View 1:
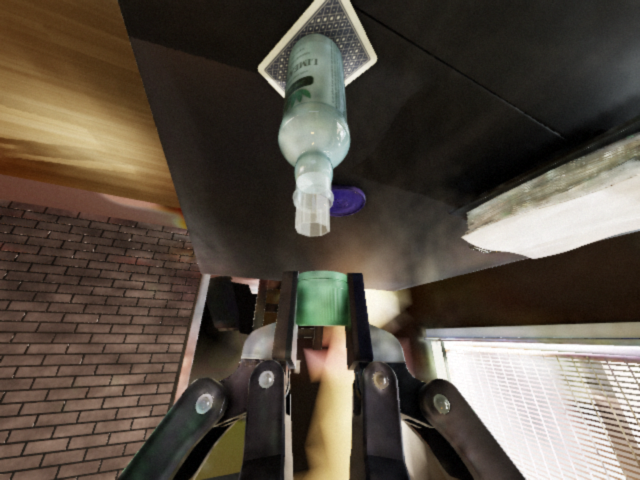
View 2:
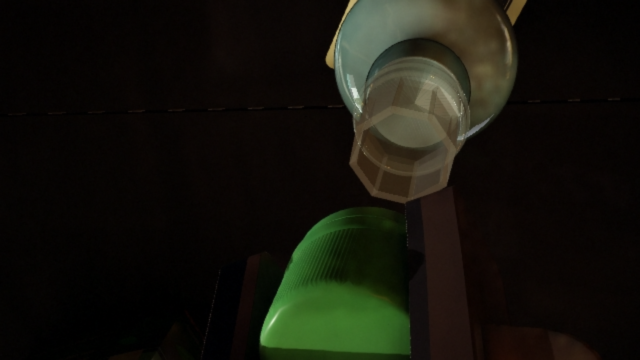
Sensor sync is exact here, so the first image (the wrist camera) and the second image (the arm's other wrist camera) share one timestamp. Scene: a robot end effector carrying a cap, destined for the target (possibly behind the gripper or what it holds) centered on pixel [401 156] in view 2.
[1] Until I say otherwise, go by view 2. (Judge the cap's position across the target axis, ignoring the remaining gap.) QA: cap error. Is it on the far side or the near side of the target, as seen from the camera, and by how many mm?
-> Far side, 8.6 mm
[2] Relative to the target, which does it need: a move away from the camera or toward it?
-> toward
